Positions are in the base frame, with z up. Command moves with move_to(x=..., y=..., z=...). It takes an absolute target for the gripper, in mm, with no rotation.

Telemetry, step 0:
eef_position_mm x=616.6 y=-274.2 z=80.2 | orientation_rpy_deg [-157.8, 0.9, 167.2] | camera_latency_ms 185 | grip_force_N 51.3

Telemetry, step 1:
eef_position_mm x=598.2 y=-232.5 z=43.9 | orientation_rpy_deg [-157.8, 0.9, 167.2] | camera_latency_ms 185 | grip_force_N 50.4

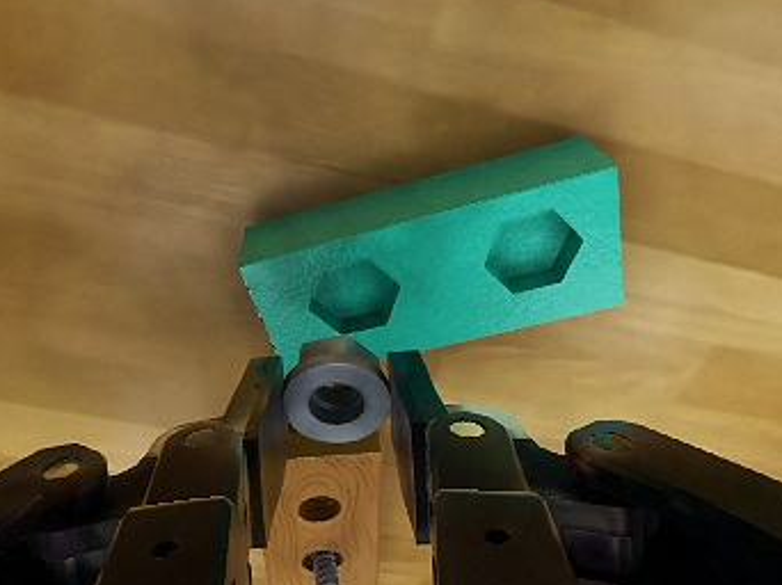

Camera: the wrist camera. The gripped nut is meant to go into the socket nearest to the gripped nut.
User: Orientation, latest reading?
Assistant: [-157.8, 0.9, 167.2]
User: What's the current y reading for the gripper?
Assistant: -232.5 mm
